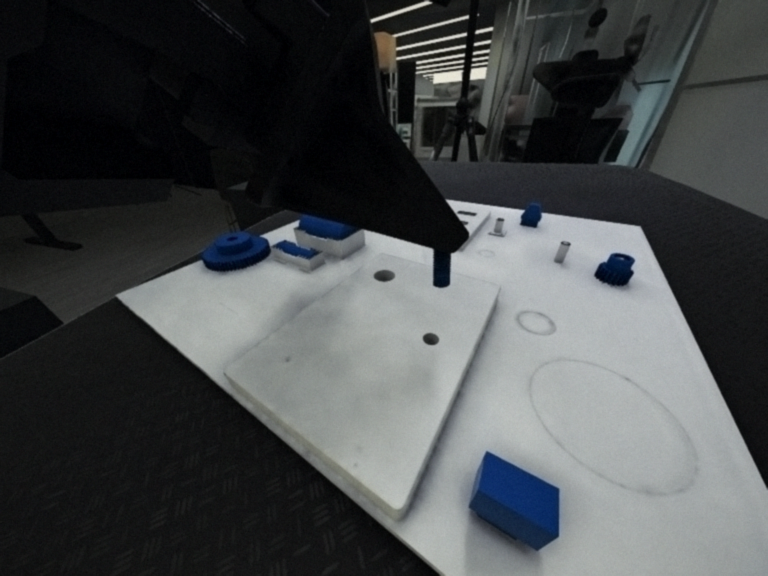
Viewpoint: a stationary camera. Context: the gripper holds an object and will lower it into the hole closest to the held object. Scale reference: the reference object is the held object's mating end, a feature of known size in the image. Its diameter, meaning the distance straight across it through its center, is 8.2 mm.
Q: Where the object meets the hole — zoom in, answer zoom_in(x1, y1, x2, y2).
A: zoom_in(370, 210, 510, 350)
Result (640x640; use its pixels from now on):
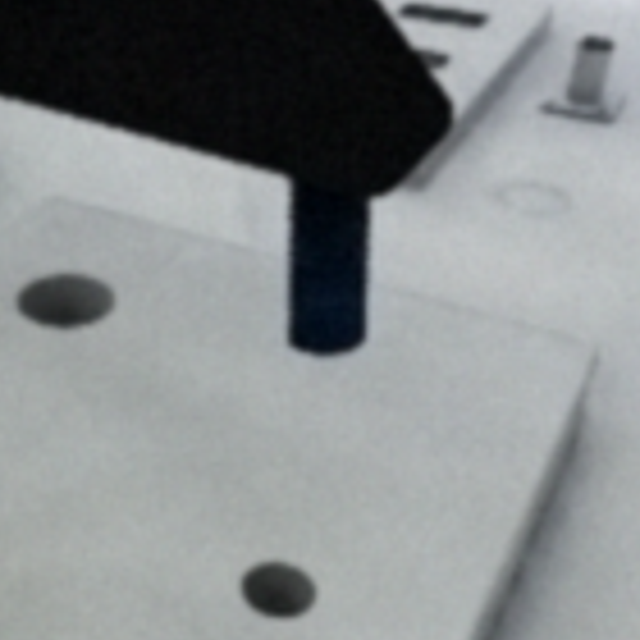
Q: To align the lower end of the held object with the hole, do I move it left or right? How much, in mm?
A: 2.0 mm left
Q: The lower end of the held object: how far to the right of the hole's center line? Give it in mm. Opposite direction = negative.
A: 2.0
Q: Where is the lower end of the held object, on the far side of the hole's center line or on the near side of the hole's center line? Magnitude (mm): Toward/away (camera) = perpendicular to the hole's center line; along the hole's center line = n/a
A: 3.6 mm to the far side
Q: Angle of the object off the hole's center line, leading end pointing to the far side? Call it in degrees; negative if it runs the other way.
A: -8.9
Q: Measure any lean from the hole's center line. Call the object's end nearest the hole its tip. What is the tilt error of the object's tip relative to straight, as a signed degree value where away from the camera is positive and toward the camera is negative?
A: -8.9°
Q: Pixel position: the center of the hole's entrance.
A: (278, 589)
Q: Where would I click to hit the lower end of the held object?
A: (326, 339)
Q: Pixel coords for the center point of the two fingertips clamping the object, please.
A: (394, 145)
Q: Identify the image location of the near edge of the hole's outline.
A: (275, 616)
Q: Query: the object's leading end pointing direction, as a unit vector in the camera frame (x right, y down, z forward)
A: [0.08, 0.90, 0.43]
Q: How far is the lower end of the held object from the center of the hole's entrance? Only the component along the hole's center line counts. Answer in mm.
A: 35.3 mm
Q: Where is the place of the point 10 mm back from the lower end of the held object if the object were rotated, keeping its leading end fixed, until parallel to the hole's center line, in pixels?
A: (337, 260)
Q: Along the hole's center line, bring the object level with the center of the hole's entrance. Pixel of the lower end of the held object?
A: (297, 571)
